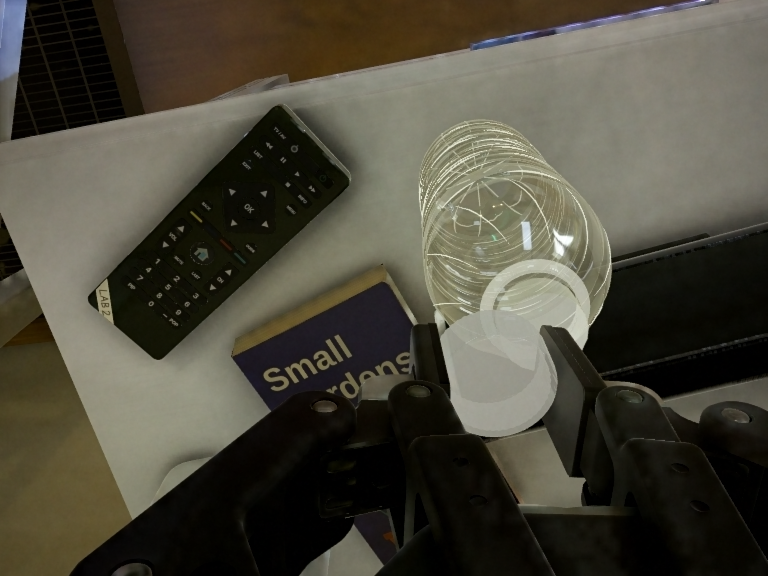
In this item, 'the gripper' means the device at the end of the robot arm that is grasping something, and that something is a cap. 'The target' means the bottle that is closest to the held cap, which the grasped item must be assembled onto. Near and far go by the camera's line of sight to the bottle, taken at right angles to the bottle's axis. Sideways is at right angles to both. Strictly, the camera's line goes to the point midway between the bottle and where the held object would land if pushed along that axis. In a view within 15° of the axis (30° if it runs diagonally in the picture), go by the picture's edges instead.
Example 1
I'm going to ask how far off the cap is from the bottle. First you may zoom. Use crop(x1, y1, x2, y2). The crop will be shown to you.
crop(340, 150, 660, 470)
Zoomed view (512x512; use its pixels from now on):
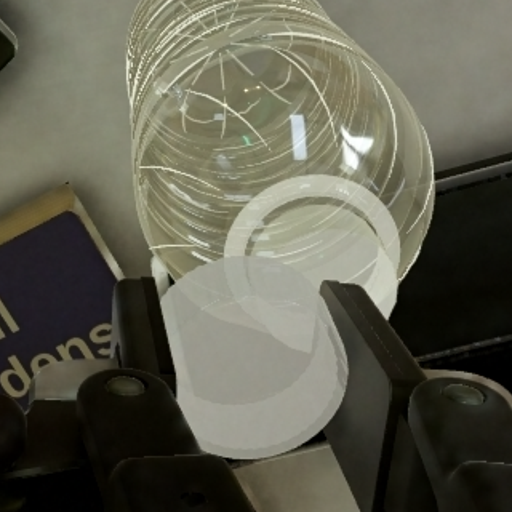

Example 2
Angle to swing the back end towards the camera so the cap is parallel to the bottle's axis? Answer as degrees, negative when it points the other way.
1

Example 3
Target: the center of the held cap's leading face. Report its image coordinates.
(238, 337)

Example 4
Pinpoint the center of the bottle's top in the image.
(326, 293)

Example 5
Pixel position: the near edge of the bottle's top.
(307, 232)

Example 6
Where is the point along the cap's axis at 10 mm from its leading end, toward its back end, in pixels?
(248, 370)

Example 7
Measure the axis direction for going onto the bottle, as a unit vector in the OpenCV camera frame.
[0.03, -0.39, 0.92]

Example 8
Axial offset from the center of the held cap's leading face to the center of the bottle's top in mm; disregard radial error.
13.6 mm

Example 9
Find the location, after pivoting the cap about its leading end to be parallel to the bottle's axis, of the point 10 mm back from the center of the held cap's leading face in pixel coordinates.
(246, 370)

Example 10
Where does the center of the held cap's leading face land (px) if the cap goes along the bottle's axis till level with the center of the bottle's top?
(229, 298)
